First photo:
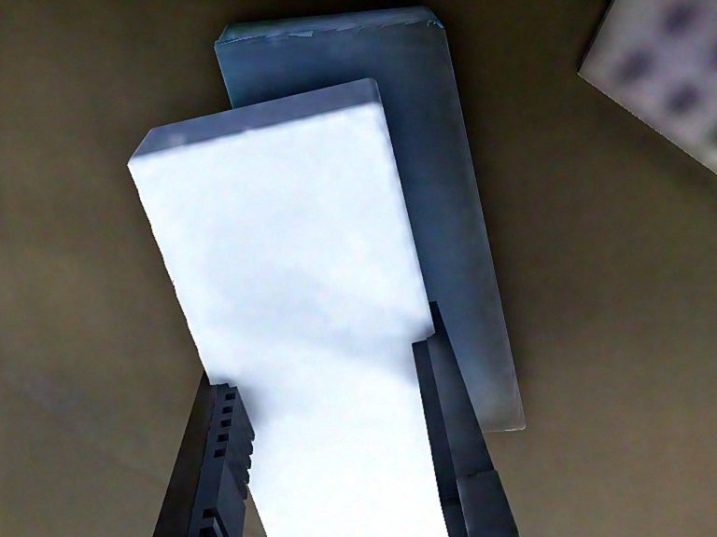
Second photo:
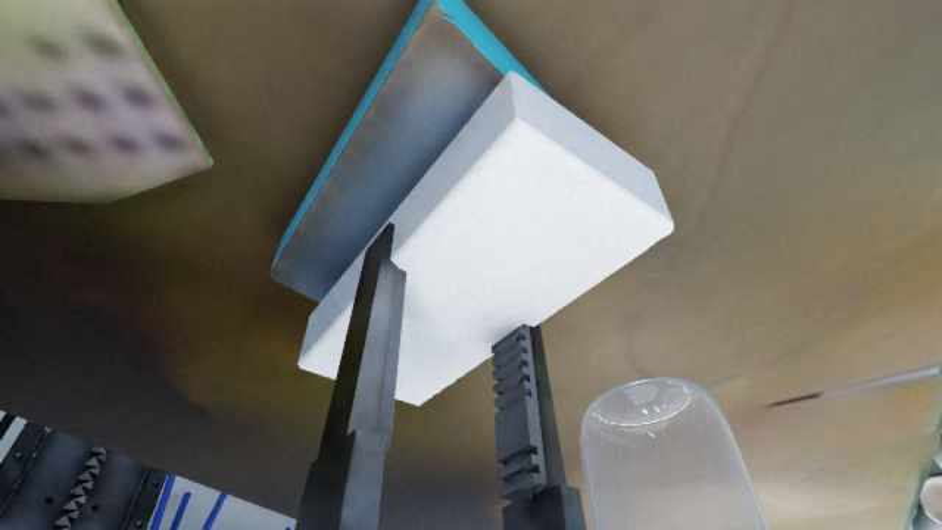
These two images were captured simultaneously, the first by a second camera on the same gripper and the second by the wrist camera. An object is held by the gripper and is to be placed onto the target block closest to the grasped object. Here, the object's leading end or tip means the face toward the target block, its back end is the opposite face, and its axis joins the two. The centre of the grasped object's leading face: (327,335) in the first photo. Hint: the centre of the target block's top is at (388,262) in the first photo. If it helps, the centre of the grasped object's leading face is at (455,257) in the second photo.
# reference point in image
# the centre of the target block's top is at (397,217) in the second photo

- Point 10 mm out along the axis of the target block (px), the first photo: (392,283)
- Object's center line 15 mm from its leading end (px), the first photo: (327,374)
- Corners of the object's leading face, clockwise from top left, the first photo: (140,131), (374,72), (472,494), (292,532)
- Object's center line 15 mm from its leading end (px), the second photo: (455,298)
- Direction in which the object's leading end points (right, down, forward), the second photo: [-0.01, -0.75, 0.67]
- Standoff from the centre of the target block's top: 13.0 mm
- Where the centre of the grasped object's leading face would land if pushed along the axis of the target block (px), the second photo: (456,226)
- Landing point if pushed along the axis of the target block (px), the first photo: (326,305)
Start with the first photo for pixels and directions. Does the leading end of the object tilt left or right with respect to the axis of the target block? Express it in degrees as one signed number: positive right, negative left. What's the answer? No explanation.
0
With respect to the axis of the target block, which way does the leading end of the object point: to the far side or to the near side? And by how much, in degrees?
Far side, 1°
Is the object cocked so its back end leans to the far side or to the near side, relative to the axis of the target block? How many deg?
Near side, 1°
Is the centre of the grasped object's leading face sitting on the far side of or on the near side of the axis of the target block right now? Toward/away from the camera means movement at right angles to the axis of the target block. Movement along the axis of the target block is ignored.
Far side
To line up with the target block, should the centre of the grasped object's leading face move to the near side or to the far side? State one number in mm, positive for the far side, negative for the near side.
-9.6
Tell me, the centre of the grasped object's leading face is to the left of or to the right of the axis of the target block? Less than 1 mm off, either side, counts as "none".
Left
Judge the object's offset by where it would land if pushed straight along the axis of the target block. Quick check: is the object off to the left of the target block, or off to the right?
It's off to the left.
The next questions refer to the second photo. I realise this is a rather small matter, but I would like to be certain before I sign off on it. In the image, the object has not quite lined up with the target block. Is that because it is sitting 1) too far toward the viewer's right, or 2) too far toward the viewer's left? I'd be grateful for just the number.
1
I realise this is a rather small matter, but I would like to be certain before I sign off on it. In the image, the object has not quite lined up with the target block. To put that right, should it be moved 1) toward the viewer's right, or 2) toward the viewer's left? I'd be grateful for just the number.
2
